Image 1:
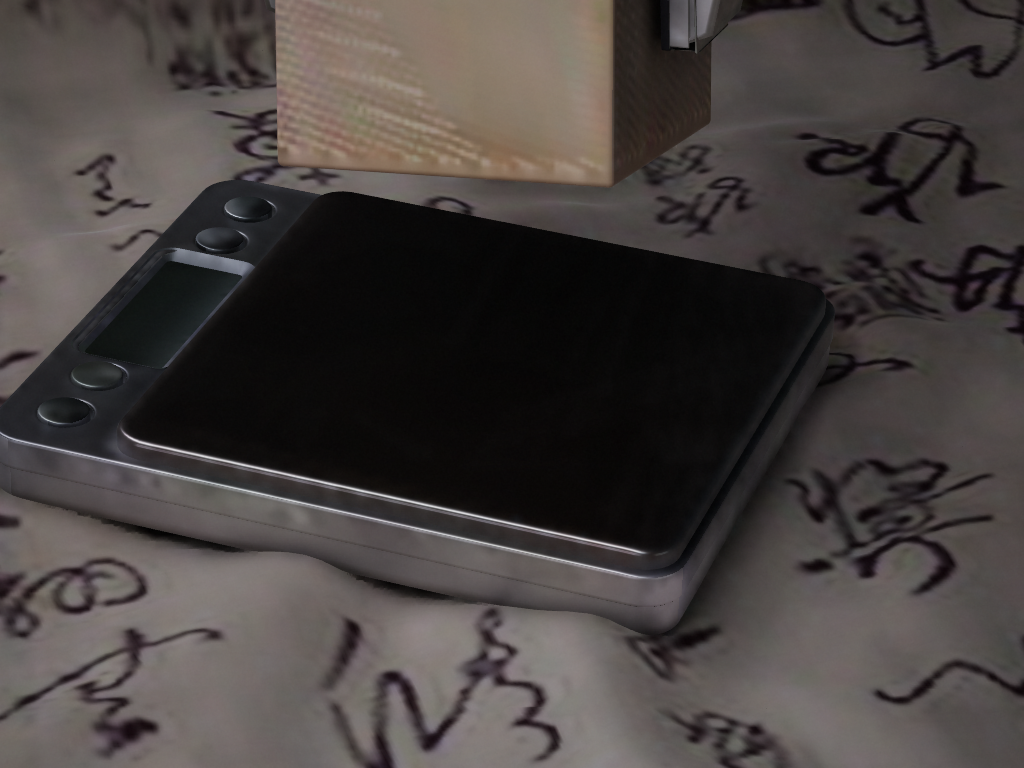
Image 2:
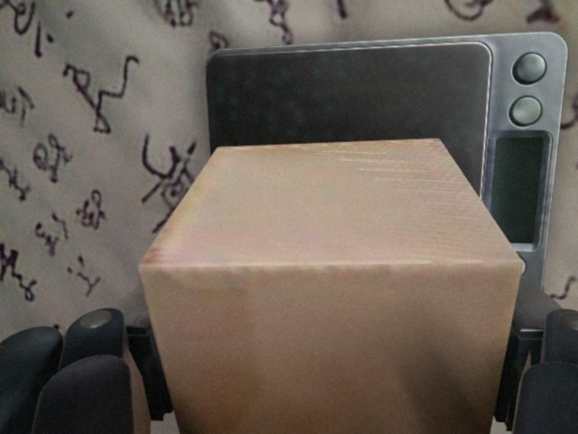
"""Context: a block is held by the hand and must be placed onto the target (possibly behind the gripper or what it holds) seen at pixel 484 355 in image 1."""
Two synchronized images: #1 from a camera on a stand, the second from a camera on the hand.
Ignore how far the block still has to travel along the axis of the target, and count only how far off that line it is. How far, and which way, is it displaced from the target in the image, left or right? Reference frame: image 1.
1 mm right
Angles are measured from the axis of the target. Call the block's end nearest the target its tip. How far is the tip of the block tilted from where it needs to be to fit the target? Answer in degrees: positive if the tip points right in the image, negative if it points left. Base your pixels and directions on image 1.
+3°
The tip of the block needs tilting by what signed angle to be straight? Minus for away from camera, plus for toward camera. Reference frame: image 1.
-15°
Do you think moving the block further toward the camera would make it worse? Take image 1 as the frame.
No
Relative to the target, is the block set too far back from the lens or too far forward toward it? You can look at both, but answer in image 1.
Too far back from the lens, 7 mm.
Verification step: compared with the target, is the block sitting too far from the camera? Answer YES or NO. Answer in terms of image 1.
YES
